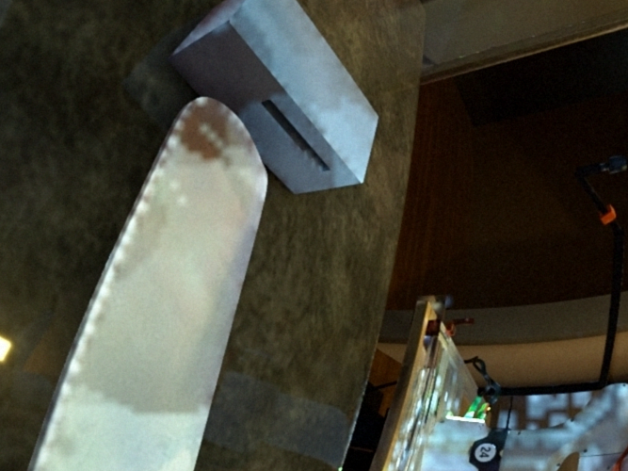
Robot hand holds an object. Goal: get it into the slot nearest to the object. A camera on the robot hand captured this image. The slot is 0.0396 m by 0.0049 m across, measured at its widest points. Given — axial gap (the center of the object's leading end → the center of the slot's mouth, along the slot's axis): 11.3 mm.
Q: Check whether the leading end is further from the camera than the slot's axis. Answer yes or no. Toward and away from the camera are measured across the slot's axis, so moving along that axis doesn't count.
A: no
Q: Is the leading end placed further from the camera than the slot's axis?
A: no
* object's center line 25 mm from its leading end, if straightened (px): (206, 182)
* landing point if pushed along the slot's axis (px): (251, 102)
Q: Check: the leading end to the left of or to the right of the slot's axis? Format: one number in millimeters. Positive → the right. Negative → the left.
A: -20.8
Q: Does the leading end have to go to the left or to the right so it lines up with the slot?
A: right
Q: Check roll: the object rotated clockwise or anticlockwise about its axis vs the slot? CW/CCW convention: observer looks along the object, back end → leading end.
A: clockwise
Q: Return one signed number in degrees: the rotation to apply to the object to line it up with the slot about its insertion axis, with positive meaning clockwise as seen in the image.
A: -2
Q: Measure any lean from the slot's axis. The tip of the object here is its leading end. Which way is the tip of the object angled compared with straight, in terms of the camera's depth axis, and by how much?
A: Away from the camera, 22°
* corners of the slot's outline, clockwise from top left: (260, 102), (270, 98), (331, 169), (321, 171)
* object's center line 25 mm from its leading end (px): (221, 166)
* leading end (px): (238, 124)
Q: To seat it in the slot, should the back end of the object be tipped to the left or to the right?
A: left
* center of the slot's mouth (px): (297, 138)
